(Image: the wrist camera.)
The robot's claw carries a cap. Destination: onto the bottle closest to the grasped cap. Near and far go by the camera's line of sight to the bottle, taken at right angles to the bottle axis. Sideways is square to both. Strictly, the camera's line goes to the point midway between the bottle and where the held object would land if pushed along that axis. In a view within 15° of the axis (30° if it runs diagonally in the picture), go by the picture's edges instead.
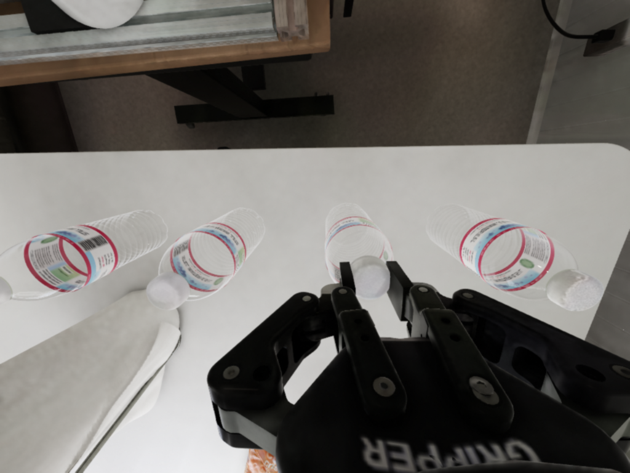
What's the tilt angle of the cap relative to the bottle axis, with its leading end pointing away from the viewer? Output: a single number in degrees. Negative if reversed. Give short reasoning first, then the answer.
If it were straight, the cap would be seen about 29° from end-on
It's seen about 27° from end-on
Its back end leans 29 - 27 = 2° toward the viewer, so its leading end points away from the viewer
So: 2
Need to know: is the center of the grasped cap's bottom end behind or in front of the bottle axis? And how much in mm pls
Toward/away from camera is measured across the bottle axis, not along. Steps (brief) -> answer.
Leading end at x=367, y=274, bottle at x=369, y=289
Gap along the axis ≈ 1.7 mm
Pushed straight on, it lands at x=367, y=272
Its miss has a component of 16.2 px toward the viewer
Scale that way ≈ 1.25 px/mm
Offset = 16.2 / 1.25 = 13.0 mm
So: 13.0 mm in front
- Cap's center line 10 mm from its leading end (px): x=369, y=280
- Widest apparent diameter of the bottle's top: 32 px
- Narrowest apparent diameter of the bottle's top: 27 px
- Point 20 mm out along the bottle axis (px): x=375, y=305
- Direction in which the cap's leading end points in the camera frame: [0.06, -0.28, 0.96]
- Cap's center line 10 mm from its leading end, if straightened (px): x=370, y=281
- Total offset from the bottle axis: 13.2 mm
